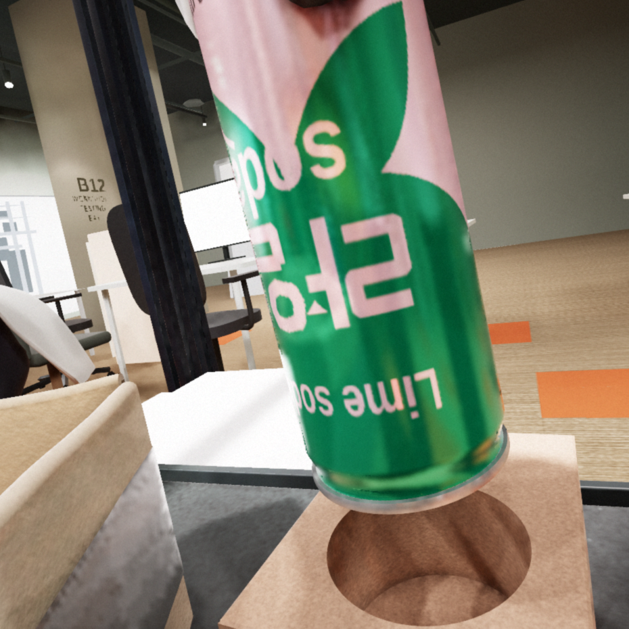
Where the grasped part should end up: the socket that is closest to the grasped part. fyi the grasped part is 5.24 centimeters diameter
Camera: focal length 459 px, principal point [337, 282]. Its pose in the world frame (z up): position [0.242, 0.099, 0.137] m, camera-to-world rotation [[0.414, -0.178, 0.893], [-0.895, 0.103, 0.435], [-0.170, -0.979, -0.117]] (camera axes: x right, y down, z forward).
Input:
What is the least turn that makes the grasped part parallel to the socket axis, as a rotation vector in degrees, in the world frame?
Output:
[3, 2, 0]

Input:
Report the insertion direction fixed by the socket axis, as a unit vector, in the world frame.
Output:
[0.00, 0.00, -1.00]

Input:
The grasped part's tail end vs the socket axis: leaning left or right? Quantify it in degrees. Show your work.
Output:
Bottom at [408, 451]
50 mm back along its center line: [366, 269]
If it were straight, that would be at [378, 266]
The difference has a component of 12.1 px left
At about 3.97 px/mm, that's 12.1 / 3.97 = 3.0 mm
Its tail end leans asin(3.0 / 50) = 3° that way, so its bottom points right
Answer: left, 3 deg

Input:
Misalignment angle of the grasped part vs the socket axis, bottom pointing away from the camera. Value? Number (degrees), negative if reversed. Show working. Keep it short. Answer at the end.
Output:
If it were straight, the grasped part would be seen about 62° from end-on
It's seen about 62° from end-on
Its tail end leans 62 - 62 = 0°
Answer: 0

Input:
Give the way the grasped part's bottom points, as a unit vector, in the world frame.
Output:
[0.03, -0.05, -1.00]
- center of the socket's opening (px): [424, 539]
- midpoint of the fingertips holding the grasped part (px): [310, 65]
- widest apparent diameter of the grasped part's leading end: 199 px
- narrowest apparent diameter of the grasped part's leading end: 104 px
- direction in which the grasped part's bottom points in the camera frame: [0.23, 0.97, 0.12]
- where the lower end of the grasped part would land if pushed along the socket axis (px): [422, 538]
